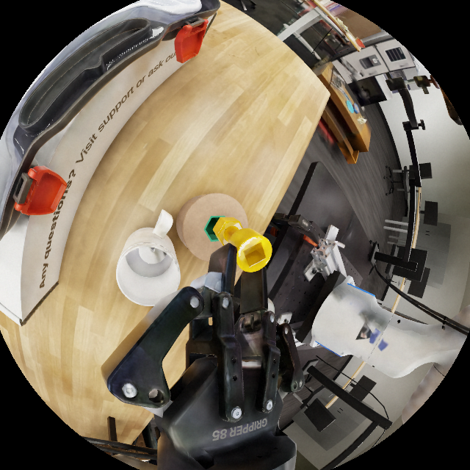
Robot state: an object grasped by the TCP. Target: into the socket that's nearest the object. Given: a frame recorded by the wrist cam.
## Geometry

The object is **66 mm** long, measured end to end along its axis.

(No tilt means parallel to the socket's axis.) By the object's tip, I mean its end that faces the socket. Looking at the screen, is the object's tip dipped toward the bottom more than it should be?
No
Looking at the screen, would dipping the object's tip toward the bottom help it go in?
Yes
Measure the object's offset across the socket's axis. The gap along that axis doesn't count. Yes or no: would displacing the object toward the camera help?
No
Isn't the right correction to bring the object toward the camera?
No
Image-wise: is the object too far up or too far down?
Too far up
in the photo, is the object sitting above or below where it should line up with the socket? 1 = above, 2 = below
1
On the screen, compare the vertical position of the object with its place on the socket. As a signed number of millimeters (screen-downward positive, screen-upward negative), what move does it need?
+3 mm
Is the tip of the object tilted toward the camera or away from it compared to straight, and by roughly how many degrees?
Away from the camera, 2°
